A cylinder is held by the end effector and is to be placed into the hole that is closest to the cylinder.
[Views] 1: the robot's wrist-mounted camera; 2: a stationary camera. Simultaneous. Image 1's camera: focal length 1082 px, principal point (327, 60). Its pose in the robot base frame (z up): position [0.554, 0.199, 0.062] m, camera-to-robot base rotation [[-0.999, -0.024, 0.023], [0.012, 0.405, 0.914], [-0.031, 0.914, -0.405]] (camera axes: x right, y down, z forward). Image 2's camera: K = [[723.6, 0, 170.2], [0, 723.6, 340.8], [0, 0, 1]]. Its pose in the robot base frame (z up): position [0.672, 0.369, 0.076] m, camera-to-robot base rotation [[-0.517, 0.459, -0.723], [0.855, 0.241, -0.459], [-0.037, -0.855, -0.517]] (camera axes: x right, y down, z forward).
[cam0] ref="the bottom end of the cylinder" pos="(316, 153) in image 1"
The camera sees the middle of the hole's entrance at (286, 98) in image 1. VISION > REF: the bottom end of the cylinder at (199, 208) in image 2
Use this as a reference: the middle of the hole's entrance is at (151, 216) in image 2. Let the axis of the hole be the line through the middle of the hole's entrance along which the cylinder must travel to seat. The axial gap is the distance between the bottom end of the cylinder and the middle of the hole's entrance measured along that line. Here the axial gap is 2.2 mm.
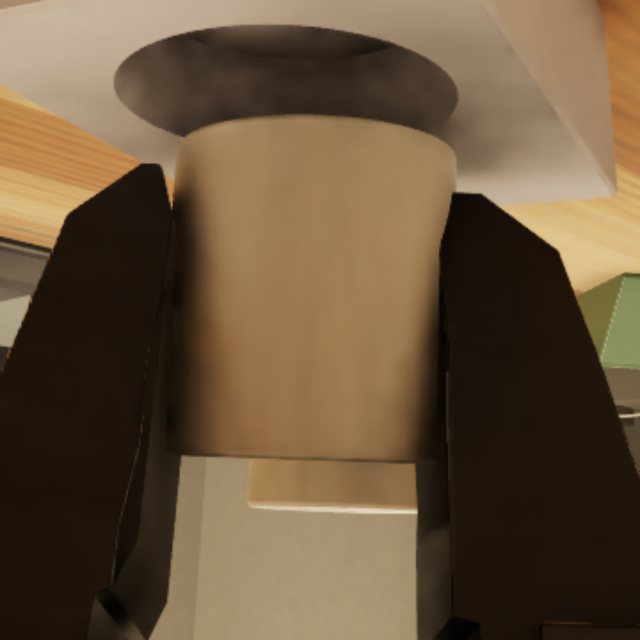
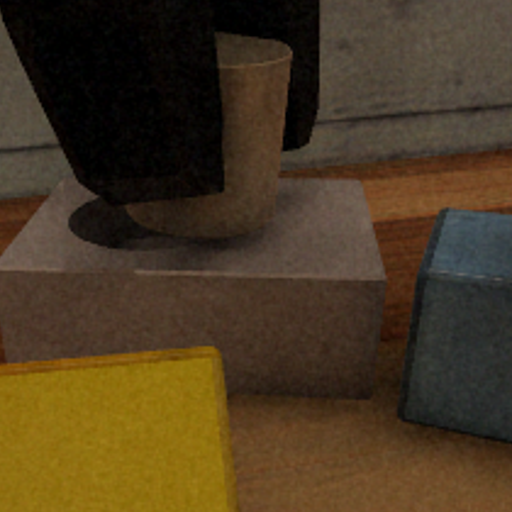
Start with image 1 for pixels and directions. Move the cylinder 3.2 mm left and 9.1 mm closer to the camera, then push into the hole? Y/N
No. Tilt the cylinder's rear end 4° closer to the camera, pivoting on its leading end. Then make that move, and push it straight in.
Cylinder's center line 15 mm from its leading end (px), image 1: (311, 302)
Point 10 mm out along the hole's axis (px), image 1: (281, 200)
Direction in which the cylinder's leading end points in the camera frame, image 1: [0.03, -0.94, 0.34]
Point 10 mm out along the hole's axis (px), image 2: (149, 166)
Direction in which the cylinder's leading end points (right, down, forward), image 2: [-0.02, 0.84, 0.55]
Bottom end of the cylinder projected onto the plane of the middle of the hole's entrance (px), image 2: (200, 219)
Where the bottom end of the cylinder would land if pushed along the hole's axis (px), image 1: (317, 132)

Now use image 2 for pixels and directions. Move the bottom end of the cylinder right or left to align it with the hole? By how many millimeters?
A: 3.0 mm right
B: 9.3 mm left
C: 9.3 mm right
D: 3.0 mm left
B

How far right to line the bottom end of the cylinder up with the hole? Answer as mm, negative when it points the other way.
-9.3

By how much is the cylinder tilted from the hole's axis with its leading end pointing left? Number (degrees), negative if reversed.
3

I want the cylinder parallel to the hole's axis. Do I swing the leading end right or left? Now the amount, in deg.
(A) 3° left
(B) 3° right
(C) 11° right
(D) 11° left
B
